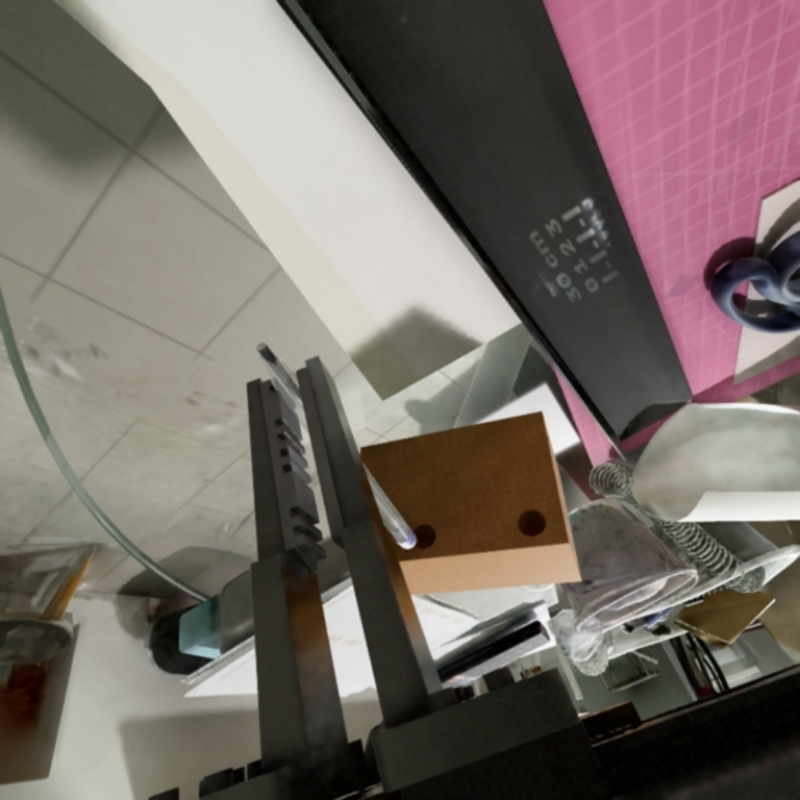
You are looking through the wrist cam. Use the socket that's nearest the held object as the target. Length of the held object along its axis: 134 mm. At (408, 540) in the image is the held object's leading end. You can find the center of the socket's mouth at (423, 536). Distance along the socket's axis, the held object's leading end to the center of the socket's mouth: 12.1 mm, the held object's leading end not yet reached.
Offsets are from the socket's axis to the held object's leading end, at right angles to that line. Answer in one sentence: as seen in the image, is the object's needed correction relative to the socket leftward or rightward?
Its needed correction is rightward.

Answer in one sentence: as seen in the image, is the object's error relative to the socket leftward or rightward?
Its error is leftward.

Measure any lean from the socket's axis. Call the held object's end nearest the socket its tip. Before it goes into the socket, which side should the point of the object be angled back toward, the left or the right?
It should be angled back toward the right.

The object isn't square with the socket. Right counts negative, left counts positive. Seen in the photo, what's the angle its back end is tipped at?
-8°

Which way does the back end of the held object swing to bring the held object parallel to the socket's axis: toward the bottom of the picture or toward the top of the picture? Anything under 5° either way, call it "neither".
neither

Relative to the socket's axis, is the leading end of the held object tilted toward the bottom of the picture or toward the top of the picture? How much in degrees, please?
1° up

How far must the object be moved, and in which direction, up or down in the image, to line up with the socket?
5 mm up

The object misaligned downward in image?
Yes
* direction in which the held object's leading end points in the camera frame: [0.26, 0.55, 0.79]
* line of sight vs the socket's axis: 27°
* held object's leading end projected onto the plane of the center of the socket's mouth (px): (417, 548)
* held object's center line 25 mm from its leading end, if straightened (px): (385, 520)
